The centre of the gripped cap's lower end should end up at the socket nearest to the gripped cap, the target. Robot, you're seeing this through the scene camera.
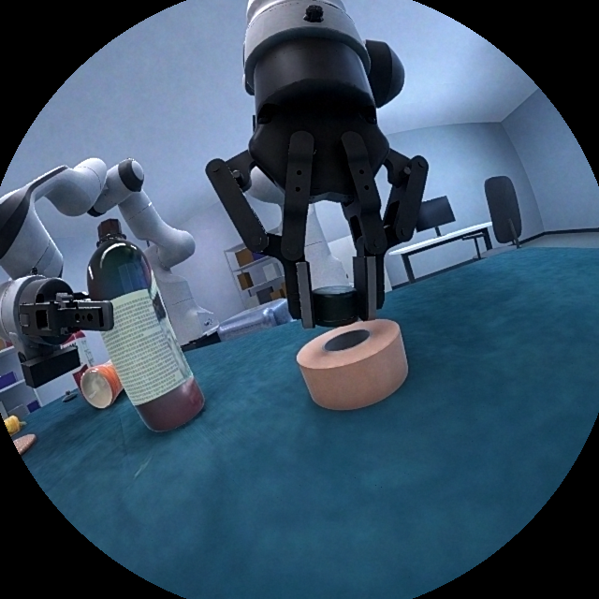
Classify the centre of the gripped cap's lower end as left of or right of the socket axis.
Left
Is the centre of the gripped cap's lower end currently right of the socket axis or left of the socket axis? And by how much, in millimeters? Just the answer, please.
Left, 3 mm
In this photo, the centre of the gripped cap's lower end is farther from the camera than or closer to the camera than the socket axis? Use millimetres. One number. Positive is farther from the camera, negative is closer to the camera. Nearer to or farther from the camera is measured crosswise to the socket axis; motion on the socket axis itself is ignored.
-1
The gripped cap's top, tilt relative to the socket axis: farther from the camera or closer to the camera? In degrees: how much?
Closer, 6 degrees
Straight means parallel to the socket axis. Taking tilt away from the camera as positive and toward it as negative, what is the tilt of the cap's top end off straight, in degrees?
-6°
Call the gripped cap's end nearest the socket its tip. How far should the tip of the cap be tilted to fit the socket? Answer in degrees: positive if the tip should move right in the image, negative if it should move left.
+15°
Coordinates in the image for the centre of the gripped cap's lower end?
(335, 319)
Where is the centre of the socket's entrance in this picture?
(346, 339)
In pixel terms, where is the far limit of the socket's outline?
(344, 332)
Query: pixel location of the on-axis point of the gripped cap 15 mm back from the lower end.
(333, 295)
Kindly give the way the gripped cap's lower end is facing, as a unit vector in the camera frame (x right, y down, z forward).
[0.10, 0.97, 0.23]
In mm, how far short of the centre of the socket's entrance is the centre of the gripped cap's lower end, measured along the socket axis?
16 mm
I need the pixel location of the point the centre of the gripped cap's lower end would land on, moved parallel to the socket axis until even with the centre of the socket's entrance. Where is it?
(342, 341)
